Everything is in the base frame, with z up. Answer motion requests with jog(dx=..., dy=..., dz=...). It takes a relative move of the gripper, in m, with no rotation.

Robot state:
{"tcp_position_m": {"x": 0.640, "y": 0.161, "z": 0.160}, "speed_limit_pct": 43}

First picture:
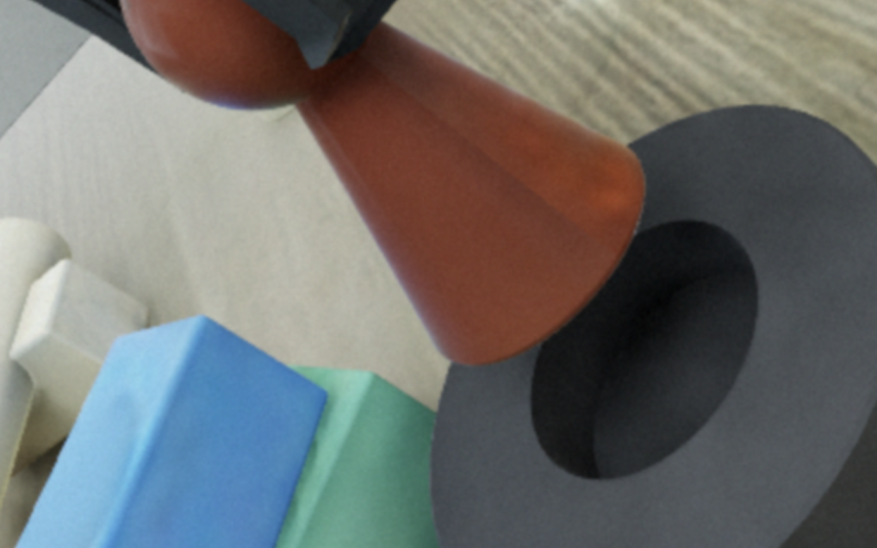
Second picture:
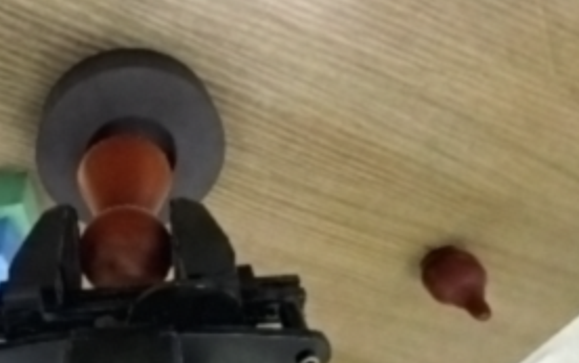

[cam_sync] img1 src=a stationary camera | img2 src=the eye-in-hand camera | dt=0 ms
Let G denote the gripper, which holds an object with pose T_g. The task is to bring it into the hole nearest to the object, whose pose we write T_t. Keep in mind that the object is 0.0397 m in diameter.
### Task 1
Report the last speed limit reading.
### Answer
43%

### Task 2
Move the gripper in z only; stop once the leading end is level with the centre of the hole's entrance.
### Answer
jog(dx=0.000, dy=0.000, dz=-0.021)
